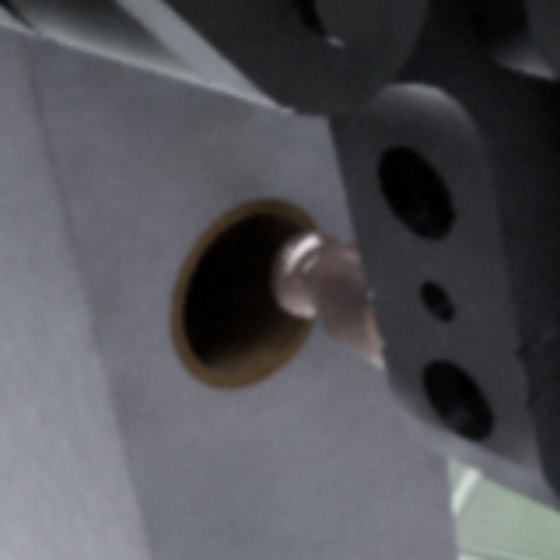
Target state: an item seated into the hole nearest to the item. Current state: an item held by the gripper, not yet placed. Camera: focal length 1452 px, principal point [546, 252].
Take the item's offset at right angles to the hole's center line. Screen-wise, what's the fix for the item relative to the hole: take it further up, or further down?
Take it further down on the screen.

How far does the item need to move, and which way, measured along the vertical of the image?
4 mm toward the bottom
